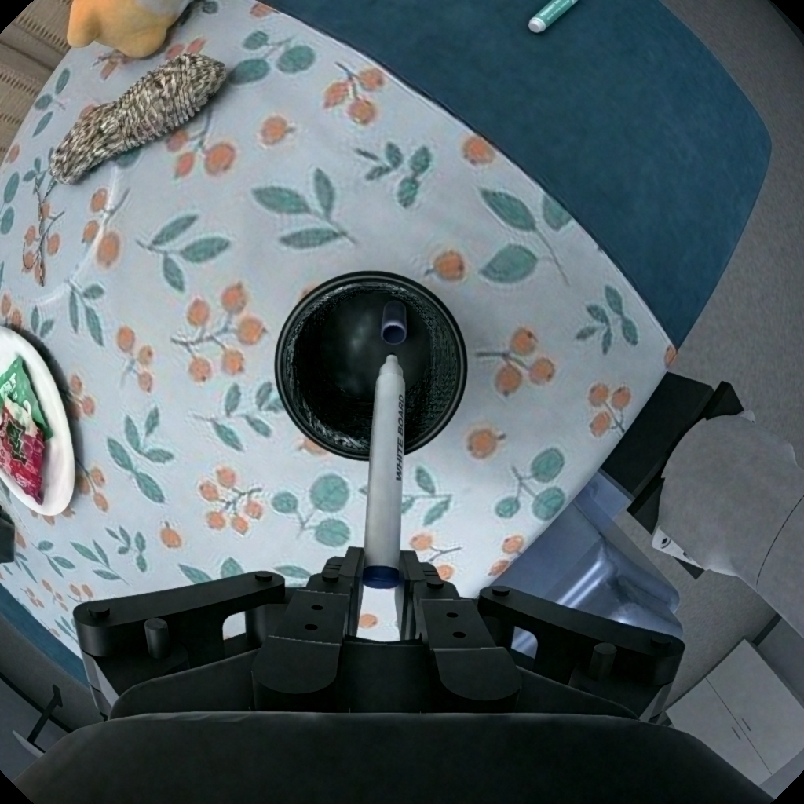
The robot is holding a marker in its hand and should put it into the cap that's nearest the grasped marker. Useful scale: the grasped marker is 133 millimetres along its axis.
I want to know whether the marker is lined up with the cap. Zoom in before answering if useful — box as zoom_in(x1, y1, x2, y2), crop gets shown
zoom_in(330, 290, 430, 390)
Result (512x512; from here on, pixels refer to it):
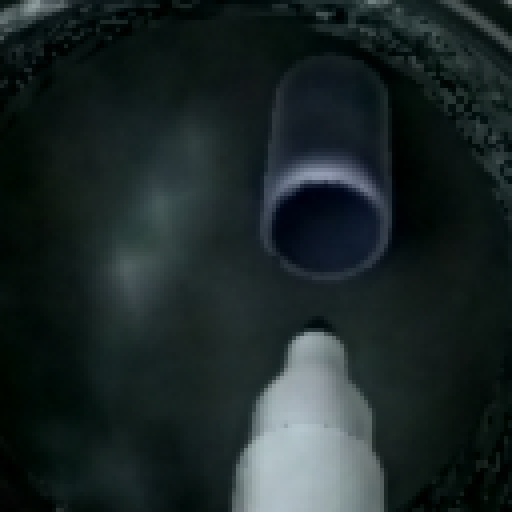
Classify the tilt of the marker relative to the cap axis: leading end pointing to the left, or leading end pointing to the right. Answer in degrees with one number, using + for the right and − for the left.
0
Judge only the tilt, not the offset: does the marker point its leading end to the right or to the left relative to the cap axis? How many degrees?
0°
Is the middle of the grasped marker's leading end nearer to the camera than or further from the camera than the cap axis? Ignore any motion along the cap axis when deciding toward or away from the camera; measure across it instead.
Nearer
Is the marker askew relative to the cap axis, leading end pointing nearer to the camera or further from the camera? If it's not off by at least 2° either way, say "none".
none
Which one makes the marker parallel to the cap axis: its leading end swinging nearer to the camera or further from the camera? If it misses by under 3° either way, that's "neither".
neither
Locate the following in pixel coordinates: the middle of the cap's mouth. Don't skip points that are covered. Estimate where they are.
[325, 230]
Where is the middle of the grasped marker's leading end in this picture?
[318, 321]
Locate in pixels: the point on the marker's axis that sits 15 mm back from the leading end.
[313, 407]
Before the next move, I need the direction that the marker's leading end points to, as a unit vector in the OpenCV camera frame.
[0.02, -0.72, 0.69]
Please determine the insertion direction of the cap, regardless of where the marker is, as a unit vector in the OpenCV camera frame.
[0.01, -0.73, 0.69]
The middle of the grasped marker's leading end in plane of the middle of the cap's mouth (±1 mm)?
No
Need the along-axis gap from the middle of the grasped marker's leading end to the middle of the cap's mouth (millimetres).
20
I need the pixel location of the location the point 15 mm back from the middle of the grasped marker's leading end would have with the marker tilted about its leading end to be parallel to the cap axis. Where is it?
[313, 408]
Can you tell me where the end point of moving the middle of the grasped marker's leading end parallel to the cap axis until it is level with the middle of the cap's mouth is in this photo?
[323, 218]
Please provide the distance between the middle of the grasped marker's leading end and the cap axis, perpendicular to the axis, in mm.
2
